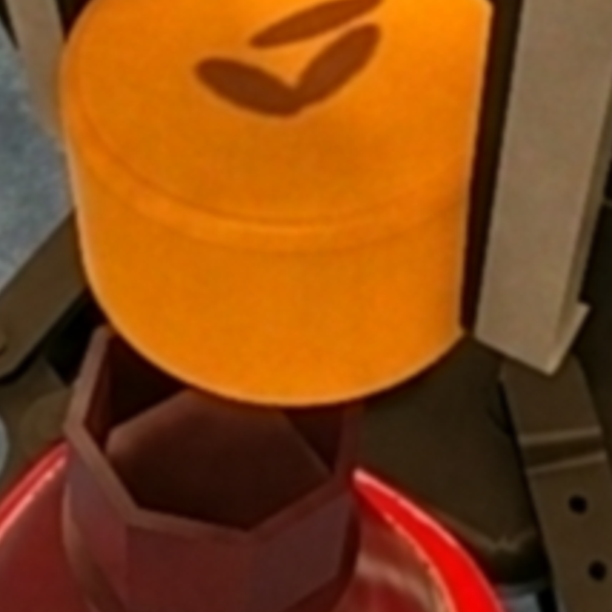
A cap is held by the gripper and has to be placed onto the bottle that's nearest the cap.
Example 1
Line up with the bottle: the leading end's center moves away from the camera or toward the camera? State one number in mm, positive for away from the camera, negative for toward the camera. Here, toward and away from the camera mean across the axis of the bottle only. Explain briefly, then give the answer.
Leading end at [286, 223], bottle at [217, 404]
Gap along the axis ≈ 18.7 mm
Pushed straight on, it lands at [271, 372]
Its miss has a component of 37.3 px away from the camera
Scale that way ≈ 10.43 px/mm
Offset = 37.3 / 10.43 = 3.6 mm
=> -3.6

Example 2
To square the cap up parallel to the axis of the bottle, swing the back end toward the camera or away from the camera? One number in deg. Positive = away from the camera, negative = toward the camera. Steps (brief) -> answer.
If it were straight, the cap would be seen about 41° from end-on
It's seen about 38° from end-on
Its back end leans 41 - 38 = 3° toward the camera, so its leading end points away from the camera
=> 3

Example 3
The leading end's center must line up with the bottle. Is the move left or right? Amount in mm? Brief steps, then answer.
Leading end at [286, 223], bottle at [217, 404]
Gap along the axis ≈ 18.7 mm
Pushed straight on, it lands at [271, 372]
Its miss has a component of 51.3 px right
Scale that way ≈ 12.2 px/mm
Offset = 51.3 / 12.2 = 4.2 mm
=> 4.2 mm left

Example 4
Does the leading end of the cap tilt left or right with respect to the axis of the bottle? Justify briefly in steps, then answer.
Leading end at [286, 223]
10 mm back along its center line: [285, 133]
If it were straight, that would be at [295, 128]
The difference has a component of 9.9 px left
At about 14.57 px/mm, that's 9.9 / 14.57 = 0.7 mm
Its back end leans asin(0.7 / 10) = 4° that way, so its leading end points right
=> Right
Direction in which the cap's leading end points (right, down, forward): [0.07, 0.73, 0.68]
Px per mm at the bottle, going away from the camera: 10.7
